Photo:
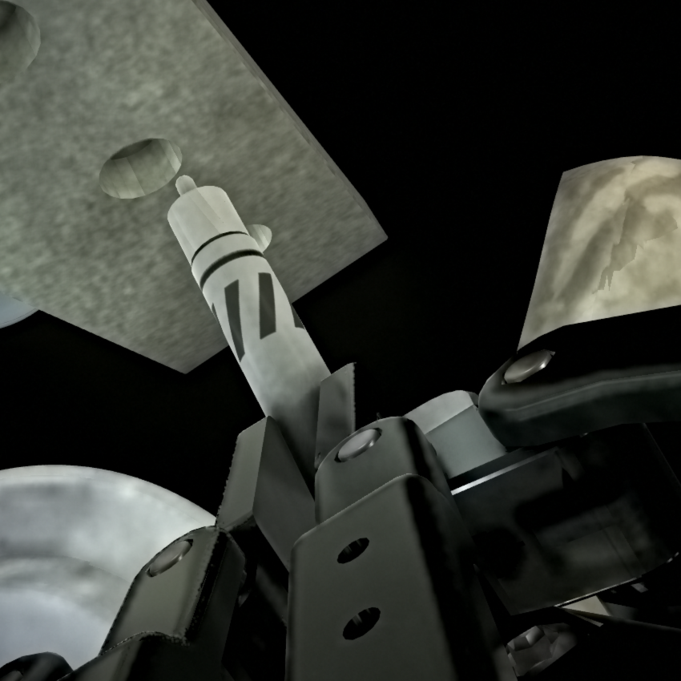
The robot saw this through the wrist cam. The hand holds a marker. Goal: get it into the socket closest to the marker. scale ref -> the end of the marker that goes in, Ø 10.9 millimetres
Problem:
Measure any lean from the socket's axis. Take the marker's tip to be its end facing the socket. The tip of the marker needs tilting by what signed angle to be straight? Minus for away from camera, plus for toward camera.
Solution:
+2°

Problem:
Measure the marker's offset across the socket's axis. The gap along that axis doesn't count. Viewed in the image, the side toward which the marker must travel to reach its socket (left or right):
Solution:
Left

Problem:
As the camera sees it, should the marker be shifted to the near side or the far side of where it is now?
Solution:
the far side

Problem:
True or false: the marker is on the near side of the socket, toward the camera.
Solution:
True

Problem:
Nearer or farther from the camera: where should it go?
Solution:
farther
